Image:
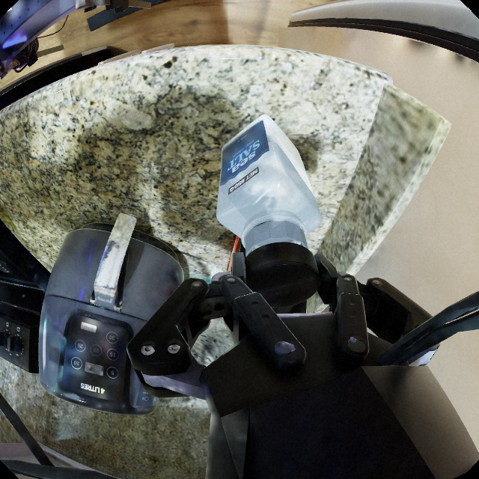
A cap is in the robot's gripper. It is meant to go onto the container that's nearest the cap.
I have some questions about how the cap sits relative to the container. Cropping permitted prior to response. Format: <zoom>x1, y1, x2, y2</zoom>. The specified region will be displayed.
<zoom>210, 220, 330, 340</zoom>
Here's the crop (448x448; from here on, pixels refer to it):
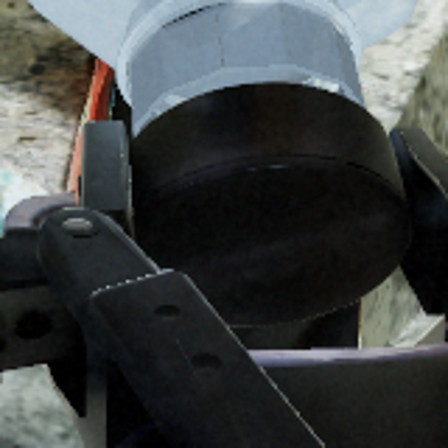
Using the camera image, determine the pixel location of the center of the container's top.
(250, 137)
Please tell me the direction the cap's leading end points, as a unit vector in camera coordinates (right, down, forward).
[0.02, -0.71, 0.70]
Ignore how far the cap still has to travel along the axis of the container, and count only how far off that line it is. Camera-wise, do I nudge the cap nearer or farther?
farther
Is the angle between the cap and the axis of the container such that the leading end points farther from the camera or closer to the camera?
Farther
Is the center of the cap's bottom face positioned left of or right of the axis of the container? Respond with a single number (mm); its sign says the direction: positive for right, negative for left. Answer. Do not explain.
0.5
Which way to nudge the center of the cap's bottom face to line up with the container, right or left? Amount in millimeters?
0.5 mm left
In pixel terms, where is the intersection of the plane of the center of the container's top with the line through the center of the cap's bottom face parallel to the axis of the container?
(251, 127)
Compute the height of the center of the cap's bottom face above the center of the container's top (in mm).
11.9
